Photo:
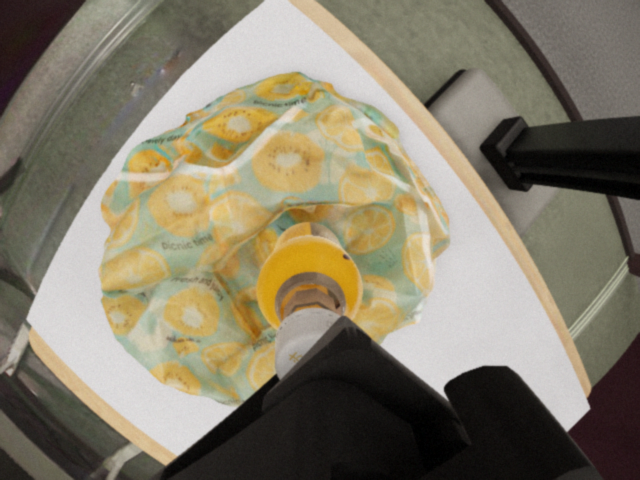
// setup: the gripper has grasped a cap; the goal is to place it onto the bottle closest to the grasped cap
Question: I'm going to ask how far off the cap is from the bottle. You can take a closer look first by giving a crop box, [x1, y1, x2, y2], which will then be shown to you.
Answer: [260, 260, 380, 380]
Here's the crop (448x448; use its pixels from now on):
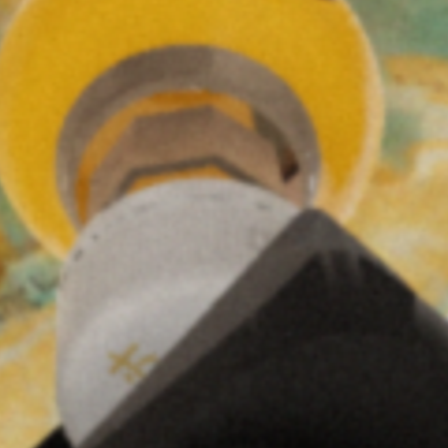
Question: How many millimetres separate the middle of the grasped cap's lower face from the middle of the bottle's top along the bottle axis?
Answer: 10.5 mm
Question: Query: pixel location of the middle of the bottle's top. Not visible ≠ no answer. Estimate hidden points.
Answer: [192, 252]
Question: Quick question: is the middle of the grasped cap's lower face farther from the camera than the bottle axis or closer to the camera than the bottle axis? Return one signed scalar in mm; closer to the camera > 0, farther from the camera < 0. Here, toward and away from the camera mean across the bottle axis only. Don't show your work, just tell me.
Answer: -0.3
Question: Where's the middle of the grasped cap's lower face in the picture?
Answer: [199, 299]
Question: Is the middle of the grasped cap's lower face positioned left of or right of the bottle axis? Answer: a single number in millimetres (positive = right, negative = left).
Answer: 0.5
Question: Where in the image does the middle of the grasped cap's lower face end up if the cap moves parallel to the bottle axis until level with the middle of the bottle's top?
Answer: [196, 254]
